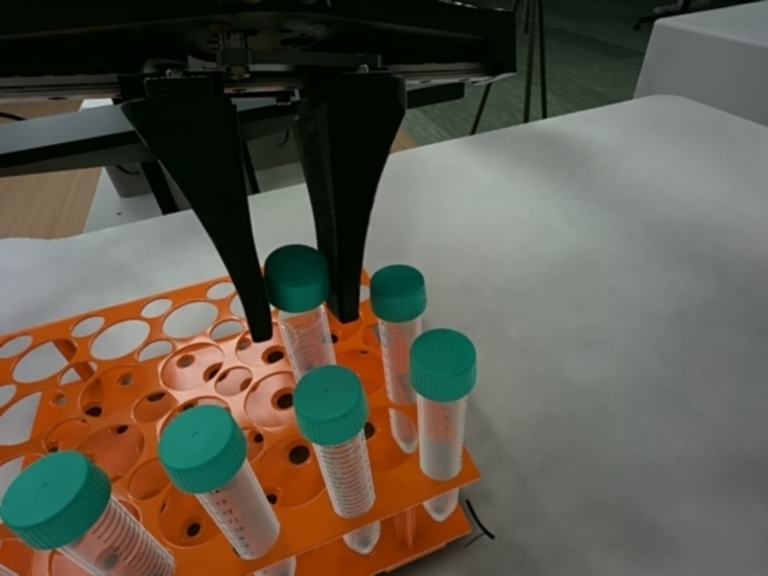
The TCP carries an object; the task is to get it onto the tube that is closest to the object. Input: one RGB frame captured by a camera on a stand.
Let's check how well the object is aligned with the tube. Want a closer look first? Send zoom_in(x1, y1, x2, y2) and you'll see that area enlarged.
zoom_in(250, 250, 360, 360)
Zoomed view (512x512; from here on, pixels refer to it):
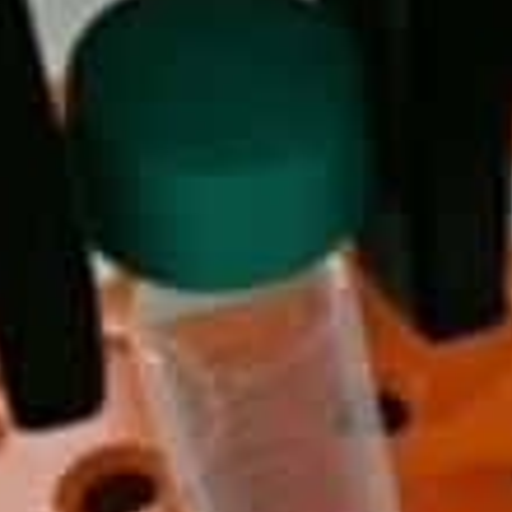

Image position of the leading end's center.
(218, 179)

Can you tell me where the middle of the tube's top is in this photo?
(239, 301)

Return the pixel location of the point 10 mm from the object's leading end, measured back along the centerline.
(216, 81)

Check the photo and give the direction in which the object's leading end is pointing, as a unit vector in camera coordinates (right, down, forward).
[-0.12, 0.66, 0.74]

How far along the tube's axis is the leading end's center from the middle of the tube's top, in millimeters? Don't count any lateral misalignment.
9 mm

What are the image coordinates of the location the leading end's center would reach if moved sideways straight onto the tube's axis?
(214, 204)

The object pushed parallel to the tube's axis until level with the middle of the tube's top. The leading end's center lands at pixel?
(243, 275)

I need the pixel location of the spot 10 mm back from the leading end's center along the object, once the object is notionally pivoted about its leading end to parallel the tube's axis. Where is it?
(190, 68)

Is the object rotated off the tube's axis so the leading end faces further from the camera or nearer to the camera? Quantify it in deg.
further, 10°

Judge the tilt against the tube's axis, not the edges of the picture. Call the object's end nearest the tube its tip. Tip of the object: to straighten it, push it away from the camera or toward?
Toward

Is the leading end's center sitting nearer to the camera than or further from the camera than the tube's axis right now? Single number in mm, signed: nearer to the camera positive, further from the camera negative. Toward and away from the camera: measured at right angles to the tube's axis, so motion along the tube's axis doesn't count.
-3

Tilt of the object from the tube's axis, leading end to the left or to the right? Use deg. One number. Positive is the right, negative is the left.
-8

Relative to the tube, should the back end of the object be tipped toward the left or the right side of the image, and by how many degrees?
Toward the left side, 8 degrees
